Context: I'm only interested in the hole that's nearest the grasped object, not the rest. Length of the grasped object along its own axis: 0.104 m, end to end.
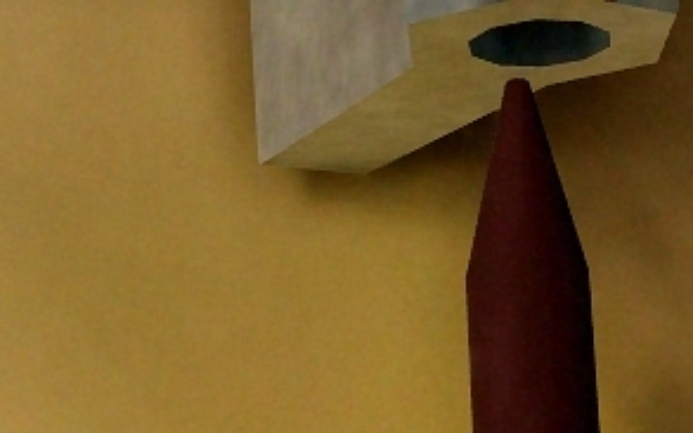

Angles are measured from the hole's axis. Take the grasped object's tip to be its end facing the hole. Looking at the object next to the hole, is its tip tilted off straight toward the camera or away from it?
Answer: Its tip is tilted off away from the camera.
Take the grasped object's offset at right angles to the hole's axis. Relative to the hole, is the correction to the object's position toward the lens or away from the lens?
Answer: Away from the lens
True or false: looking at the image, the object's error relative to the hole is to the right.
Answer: False
